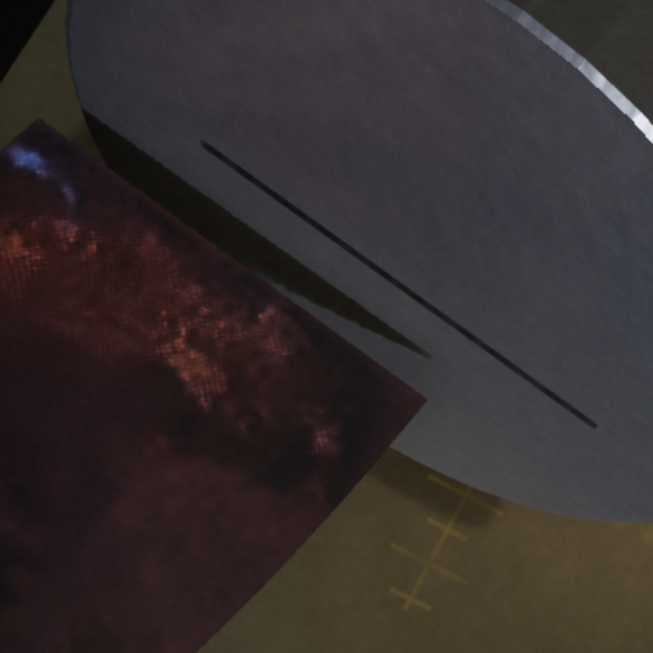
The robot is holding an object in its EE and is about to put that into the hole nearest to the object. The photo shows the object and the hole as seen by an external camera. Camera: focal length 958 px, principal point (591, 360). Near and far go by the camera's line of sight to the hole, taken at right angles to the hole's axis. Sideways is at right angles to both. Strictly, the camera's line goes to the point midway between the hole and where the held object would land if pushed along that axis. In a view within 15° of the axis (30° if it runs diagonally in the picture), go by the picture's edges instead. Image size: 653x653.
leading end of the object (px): (239, 262)
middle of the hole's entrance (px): (405, 289)
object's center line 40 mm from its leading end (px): (68, 439)
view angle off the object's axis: 66°
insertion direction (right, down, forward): [0.44, -0.73, 0.53]
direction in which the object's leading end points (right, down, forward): [0.45, -0.72, 0.52]
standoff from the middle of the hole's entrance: 7.3 mm
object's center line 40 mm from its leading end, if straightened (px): (71, 440)
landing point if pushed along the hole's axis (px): (265, 235)

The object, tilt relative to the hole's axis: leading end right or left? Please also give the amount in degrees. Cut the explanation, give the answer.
right, 1°

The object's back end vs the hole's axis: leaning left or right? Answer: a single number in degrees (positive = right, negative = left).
-1

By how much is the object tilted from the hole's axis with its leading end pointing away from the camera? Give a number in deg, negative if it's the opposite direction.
-1

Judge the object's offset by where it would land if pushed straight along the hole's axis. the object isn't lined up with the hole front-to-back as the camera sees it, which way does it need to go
forward, toward the camera

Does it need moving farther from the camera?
No.

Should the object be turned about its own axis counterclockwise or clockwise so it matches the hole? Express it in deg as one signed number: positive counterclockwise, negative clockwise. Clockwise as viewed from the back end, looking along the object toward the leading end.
0
